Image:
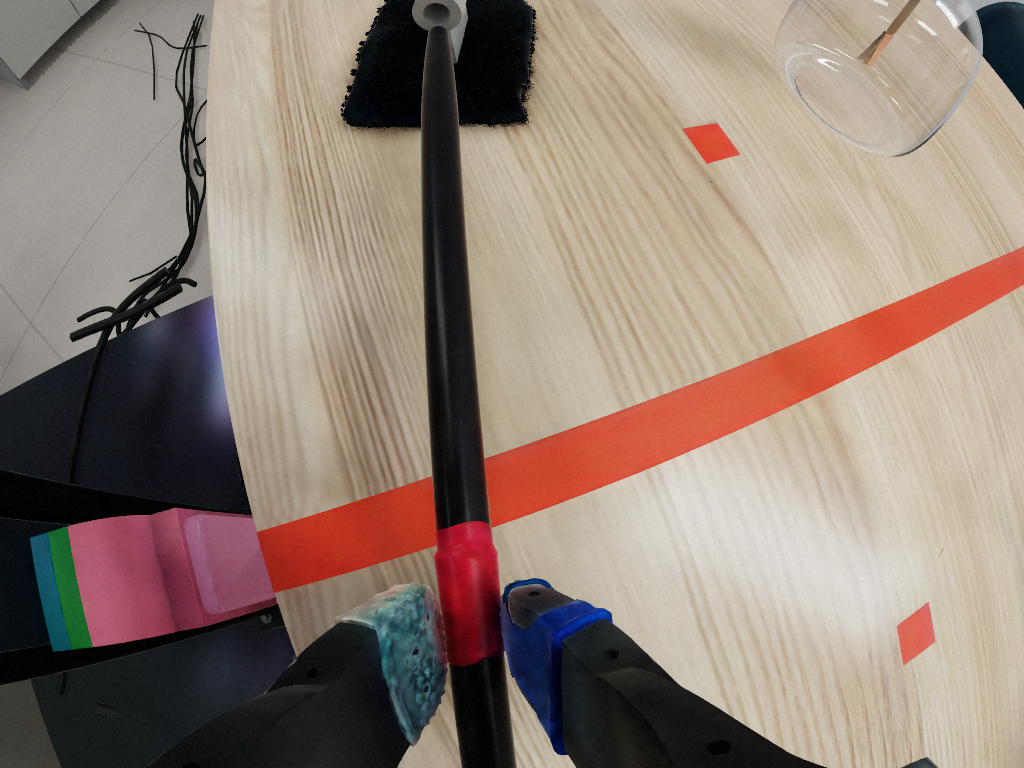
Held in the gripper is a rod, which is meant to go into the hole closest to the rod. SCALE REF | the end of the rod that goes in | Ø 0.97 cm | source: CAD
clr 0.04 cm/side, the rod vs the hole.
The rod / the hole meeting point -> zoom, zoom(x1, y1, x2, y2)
zoom(380, 0, 480, 100)
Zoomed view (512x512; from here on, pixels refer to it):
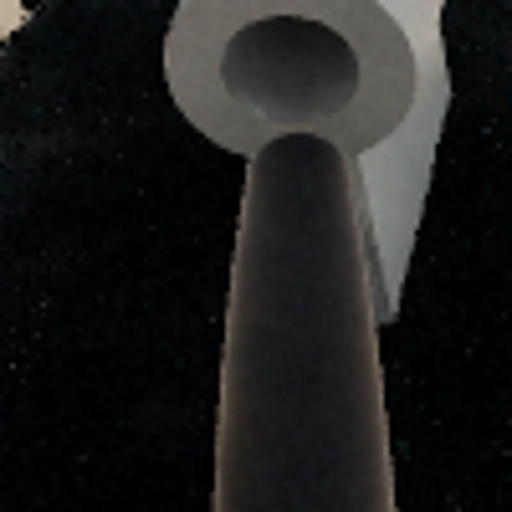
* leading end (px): (297, 157)
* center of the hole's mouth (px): (289, 70)
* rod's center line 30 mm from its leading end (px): (299, 383)
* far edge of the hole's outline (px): (273, 121)
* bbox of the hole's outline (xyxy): [220, 15, 359, 123]
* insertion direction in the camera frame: [0.08, -0.96, 0.27]
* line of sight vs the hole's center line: 35.1 degrees
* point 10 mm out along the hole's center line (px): (265, 141)
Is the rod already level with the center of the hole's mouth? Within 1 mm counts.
no
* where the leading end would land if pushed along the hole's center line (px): (317, 96)
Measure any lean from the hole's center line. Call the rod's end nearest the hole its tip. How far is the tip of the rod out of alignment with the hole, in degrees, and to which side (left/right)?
8.8 degrees, left
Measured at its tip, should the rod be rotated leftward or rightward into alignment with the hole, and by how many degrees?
Rightward, 8.8°
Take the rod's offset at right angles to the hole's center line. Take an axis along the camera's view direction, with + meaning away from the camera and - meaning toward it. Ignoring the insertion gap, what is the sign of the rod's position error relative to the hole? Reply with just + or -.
+
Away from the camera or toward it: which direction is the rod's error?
Away from the camera.
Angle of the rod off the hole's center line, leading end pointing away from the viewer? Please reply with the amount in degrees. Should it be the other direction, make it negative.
6.3
